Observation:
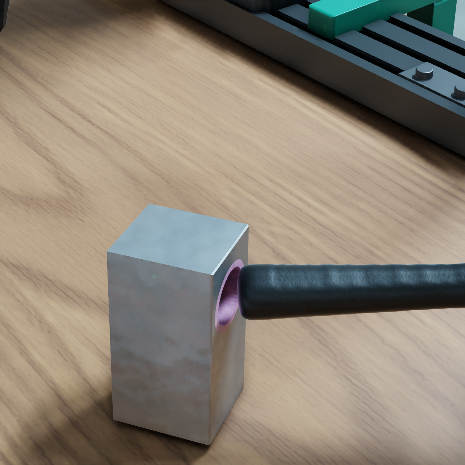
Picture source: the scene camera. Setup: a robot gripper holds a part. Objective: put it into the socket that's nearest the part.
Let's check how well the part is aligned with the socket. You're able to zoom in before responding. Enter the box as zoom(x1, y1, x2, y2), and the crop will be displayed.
zoom(180, 195, 450, 465)
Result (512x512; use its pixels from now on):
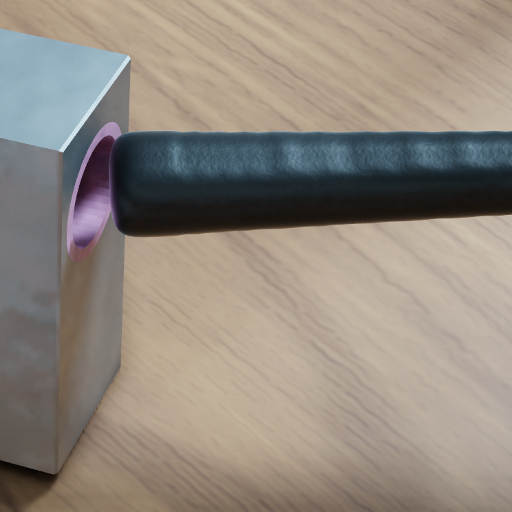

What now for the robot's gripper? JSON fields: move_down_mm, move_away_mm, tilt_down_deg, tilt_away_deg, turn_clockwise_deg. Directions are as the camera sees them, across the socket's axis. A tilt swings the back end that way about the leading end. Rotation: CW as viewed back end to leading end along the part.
{"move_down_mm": 1.7, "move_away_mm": 4.4, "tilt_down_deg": 15, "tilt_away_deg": -16, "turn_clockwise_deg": 0}

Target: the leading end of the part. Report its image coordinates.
(109, 184)

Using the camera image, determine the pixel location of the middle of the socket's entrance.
(95, 191)

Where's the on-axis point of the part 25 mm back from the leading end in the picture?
(260, 180)

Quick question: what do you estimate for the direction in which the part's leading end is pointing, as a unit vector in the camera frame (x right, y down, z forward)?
[-1.00, 0.03, 0.00]

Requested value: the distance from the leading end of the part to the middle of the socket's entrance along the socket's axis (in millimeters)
3.4

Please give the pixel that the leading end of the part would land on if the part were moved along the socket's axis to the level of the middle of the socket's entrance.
(90, 180)
